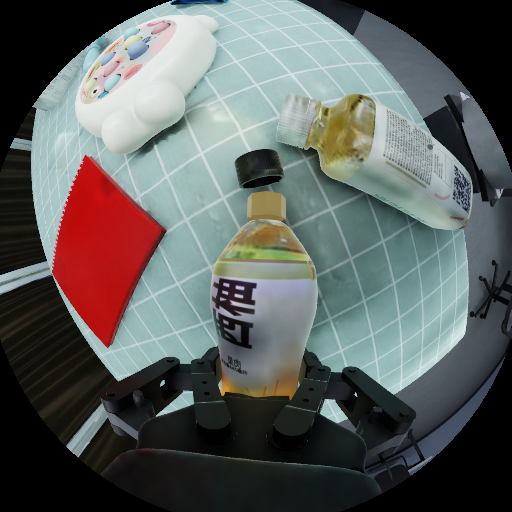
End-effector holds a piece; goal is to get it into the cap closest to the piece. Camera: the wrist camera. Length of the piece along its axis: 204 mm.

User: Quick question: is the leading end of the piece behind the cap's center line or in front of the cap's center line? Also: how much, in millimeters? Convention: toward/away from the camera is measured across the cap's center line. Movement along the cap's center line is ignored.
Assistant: Can't tell exactly from this view: somewhere between 1 mm in front and 12 mm behind. A closer look or another angle would help.
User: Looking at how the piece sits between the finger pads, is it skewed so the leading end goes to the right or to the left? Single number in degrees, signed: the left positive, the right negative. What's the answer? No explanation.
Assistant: 0
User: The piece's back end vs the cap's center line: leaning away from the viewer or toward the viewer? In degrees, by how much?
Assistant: Toward, 12°
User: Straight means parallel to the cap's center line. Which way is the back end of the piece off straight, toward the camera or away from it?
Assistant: Toward the camera, by 12°.
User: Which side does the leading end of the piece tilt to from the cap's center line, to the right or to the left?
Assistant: Right
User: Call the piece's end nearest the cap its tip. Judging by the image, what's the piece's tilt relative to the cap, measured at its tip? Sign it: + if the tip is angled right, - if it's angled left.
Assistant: 14°
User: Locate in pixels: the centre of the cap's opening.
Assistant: (262, 182)
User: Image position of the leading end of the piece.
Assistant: (266, 197)
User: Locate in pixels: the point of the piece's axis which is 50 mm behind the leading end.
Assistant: (264, 273)
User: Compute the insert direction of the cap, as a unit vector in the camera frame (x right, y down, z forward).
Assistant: [-0.23, -0.96, -0.16]
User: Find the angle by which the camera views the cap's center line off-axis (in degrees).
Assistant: 77°
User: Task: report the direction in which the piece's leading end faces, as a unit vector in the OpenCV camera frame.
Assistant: [0.03, -1.00, 0.03]
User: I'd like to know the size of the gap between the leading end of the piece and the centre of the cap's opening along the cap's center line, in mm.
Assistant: 11 mm
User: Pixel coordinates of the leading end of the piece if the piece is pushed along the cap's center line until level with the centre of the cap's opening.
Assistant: (263, 182)
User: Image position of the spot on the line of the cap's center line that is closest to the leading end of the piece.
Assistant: (266, 197)
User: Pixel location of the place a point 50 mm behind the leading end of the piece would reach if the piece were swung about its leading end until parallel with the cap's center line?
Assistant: (282, 269)
